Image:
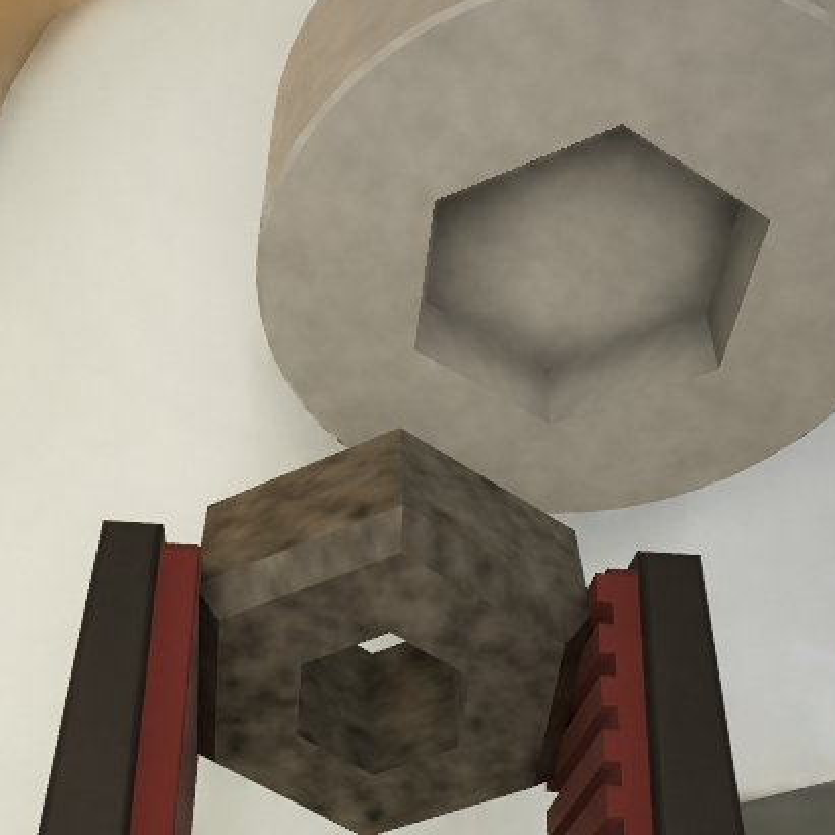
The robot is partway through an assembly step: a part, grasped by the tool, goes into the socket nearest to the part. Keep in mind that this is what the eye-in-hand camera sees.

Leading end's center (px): (379, 587)
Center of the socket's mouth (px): (582, 288)
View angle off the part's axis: 37.2 deg
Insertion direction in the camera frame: [0.09, -0.73, 0.68]
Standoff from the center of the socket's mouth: 33.3 mm
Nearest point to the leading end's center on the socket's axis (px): (617, 534)
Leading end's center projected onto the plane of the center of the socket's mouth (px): (383, 346)
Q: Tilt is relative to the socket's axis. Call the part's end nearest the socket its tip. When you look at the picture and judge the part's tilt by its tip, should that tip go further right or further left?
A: The tip should go further right.
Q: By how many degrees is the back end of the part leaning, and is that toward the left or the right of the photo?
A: 2.3°, toward the right.
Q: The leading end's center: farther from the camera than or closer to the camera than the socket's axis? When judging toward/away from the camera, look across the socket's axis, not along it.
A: Farther
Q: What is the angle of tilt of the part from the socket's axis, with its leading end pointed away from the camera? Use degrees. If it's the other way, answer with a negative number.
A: 11.3
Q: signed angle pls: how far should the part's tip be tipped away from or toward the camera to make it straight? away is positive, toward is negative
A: -11.3°
